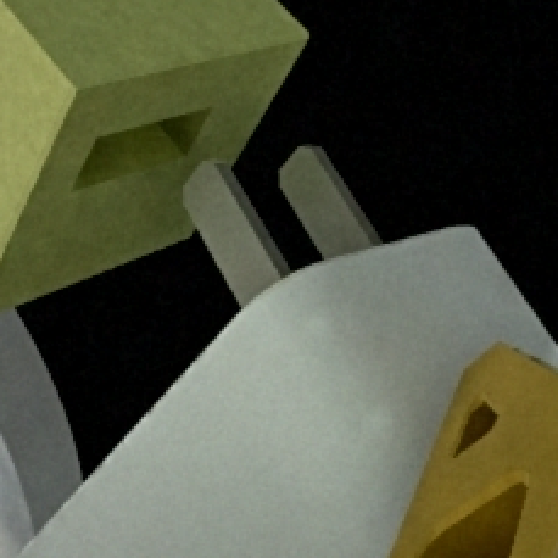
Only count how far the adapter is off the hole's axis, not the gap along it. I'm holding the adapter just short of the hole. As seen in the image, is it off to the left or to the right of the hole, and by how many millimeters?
To the right, 6.5 mm
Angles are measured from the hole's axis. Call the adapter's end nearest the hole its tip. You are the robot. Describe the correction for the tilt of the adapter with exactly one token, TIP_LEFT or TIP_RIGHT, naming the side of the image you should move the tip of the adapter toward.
TIP_LEFT
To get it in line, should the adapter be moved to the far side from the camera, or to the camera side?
To the camera side, 3.9 mm.
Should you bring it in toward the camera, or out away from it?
In toward the camera
